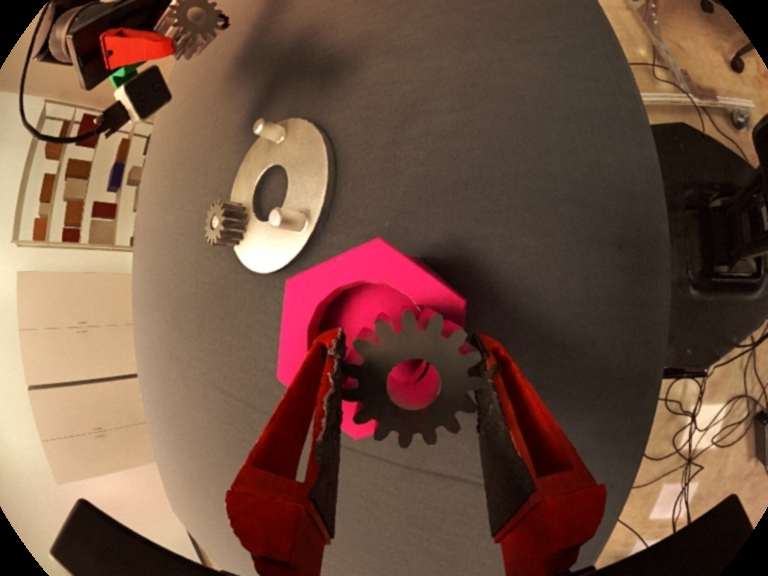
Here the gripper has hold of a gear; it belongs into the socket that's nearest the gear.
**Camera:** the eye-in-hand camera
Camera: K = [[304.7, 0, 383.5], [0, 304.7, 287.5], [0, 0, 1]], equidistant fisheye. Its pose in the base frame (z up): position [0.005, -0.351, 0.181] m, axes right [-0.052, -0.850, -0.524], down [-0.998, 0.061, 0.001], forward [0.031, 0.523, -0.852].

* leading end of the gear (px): (408, 363)
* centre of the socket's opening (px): (366, 343)
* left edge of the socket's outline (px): (306, 341)
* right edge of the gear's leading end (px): (465, 361)
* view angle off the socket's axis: 11.1°
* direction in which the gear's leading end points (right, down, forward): [0.02, 0.01, 1.00]
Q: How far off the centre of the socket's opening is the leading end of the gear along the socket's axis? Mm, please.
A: Unclear from nearly end-on: roughly 0 to 8 mm. A side view would settle it.
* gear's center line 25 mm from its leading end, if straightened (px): (408, 380)
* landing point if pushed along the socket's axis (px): (408, 362)
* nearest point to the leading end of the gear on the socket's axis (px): (365, 344)
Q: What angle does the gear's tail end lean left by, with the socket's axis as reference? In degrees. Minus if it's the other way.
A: -3.5
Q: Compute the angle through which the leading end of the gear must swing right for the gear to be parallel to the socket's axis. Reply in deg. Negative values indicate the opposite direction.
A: 3.5
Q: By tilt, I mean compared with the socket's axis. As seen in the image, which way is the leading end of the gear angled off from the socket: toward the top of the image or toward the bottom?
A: top
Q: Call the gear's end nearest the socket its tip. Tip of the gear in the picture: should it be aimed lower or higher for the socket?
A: lower
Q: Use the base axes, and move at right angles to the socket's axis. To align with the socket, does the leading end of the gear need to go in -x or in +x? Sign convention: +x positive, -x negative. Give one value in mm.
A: 7.8
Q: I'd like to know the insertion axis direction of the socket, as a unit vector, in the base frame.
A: [-0.02, 0.45, -0.89]
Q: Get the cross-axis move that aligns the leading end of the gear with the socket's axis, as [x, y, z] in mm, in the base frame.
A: [7.8, 13.7, 6.8]
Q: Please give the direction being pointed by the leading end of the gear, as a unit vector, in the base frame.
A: [0.02, 0.50, -0.86]
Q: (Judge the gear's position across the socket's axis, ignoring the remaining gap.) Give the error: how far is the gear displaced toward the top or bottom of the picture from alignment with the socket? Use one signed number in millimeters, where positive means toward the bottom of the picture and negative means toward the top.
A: +7.0 mm
